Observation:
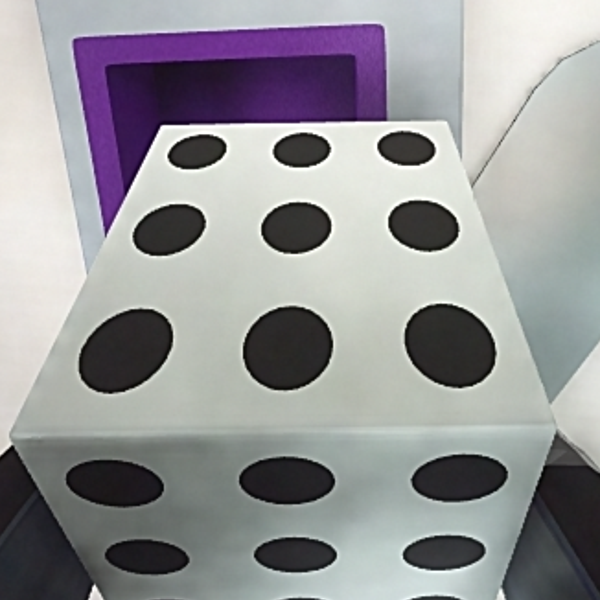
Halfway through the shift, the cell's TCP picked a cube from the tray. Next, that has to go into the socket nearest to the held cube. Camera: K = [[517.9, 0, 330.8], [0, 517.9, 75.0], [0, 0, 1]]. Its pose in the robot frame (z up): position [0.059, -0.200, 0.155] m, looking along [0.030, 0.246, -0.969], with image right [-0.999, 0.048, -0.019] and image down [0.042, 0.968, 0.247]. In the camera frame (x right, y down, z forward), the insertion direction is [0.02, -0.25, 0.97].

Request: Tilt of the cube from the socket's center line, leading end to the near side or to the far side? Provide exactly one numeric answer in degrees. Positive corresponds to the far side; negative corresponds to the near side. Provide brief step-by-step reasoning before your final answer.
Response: If it were straight, the cube would be seen about 31° from end-on
It's seen about 45° from end-on
Its tail end leans 45 - 31 = 14° to the far side, so its leading end points to the near side
Answer: -14
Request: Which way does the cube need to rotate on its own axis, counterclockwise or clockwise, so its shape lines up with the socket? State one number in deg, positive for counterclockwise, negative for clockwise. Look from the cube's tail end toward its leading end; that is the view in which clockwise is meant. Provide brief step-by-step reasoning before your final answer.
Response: Across its leading end, its midline runs from [182, 228] to [436, 224]
Matched to the socket, that would run from [183, 231] to [436, 220]
So it's rolled about 2° clockwise
Answer: 2
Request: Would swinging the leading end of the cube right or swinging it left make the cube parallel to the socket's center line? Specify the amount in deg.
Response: right, 5°
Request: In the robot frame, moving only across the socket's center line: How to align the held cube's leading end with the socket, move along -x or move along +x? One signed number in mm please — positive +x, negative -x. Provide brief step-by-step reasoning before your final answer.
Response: Move right ≈ -18.7 mm, along [-0.95, 0.31, 0.00]
Move to the far side ≈ 0.8 mm, along [0.31, 0.95, 0.00]
x: -18.7 × -0.95 + 0.8 × 0.31 = 18.0 mm
Answer: 18.0
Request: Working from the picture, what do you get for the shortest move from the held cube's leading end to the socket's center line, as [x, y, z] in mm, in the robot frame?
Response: [18.1, -5.0, 0.0]
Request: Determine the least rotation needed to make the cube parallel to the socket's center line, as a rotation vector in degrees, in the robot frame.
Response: [15, 1, 0]
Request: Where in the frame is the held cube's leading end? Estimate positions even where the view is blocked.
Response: [309, 226]
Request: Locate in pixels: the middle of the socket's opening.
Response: [240, 176]
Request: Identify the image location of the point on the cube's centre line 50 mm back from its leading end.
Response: [298, 491]
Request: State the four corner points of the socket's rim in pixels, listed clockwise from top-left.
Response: [103, 64], [356, 53], [364, 277], [139, 283]
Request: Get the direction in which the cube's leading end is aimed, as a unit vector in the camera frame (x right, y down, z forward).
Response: [-0.01, -0.48, 0.88]
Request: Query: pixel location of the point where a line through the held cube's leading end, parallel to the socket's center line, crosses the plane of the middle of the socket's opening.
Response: [313, 191]
